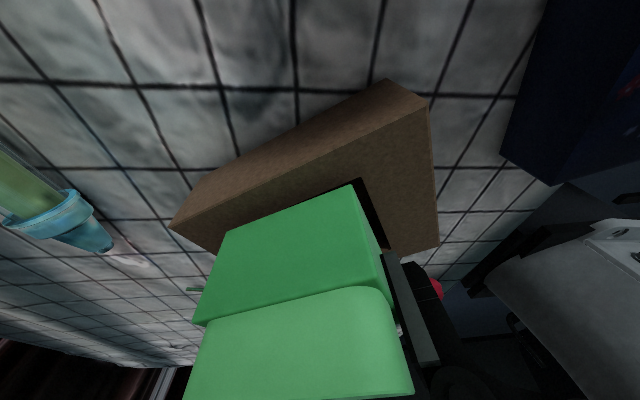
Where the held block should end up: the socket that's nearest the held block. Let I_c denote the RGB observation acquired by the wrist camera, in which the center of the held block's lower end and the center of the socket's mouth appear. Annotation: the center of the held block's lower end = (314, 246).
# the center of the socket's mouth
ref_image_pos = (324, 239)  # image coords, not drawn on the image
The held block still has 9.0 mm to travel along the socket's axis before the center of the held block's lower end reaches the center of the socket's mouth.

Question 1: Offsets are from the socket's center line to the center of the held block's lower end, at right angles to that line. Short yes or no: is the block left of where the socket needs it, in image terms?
Yes
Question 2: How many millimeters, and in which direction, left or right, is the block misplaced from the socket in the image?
6 mm, left
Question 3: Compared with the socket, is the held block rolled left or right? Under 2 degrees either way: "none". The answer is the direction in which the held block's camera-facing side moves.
none
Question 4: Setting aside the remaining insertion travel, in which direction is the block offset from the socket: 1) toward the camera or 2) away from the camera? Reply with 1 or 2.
1
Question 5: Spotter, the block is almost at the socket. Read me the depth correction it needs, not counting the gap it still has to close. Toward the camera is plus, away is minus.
-8 mm
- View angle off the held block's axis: 55.8 degrees
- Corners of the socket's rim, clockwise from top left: (240, 227), (361, 176), (391, 249), (303, 277)
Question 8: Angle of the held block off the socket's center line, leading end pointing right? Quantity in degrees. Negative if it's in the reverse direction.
1.3
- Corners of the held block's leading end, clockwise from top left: (225, 231), (351, 182), (384, 257), (293, 282)
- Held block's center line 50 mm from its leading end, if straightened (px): (322, 372)
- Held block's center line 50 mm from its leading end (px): (318, 372)
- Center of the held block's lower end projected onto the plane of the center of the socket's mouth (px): (313, 232)
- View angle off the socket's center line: 54.0 degrees
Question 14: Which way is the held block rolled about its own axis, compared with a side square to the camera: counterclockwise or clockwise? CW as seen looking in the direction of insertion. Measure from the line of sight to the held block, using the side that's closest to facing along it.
Counterclockwise
